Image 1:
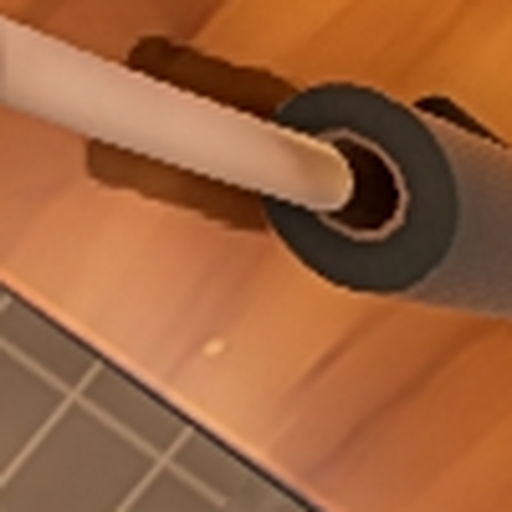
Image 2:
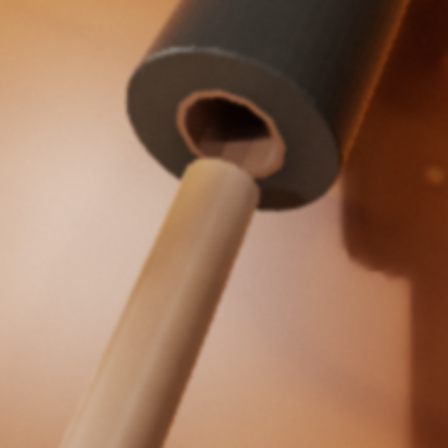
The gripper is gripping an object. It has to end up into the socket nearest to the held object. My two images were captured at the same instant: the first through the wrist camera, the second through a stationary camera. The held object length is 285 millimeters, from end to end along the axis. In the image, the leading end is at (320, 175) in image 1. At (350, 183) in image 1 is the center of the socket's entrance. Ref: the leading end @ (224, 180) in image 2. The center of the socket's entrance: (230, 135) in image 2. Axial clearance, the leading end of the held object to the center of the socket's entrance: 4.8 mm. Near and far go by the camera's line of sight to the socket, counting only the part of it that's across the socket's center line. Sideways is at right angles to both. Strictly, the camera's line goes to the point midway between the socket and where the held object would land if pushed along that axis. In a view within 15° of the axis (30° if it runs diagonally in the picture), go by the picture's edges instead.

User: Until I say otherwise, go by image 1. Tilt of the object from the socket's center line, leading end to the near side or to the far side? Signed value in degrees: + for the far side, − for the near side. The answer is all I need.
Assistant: -4

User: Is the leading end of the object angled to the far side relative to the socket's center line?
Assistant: no

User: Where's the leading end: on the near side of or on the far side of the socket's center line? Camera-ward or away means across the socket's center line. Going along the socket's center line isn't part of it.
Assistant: far side

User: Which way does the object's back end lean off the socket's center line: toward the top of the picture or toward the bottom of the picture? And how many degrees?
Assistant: 0°
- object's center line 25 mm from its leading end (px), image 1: (225, 143)
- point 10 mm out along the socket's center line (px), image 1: (320, 173)
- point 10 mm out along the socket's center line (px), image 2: (195, 204)
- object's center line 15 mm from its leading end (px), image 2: (172, 299)
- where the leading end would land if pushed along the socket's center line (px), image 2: (240, 148)
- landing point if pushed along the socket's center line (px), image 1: (334, 180)
